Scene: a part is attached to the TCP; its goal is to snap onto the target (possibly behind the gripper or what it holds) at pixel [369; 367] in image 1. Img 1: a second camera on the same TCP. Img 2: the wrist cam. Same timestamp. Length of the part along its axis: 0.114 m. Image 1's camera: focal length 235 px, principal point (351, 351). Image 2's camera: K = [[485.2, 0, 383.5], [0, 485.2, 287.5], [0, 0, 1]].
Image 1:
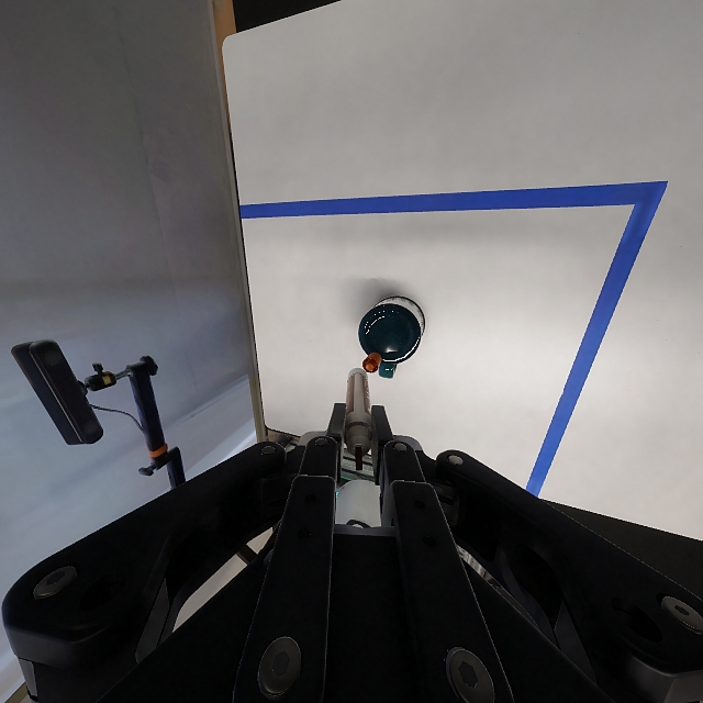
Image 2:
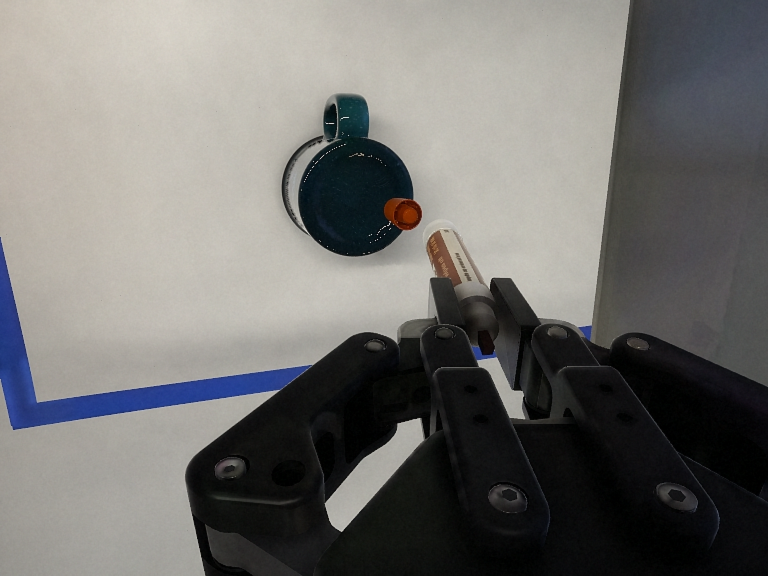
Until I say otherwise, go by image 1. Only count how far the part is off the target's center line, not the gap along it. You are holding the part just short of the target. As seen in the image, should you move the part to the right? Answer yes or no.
Yes
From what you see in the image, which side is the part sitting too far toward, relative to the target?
The left
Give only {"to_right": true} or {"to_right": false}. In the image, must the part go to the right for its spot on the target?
{"to_right": true}
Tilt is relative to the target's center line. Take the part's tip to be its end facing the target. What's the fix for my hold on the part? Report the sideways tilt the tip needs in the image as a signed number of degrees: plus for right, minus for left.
16.8°
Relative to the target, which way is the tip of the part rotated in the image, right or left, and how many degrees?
Left, 16.8 degrees
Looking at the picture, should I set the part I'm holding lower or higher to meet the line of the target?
lower
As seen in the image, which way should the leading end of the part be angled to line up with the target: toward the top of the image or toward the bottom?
top
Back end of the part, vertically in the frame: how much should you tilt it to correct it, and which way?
5.8°, down
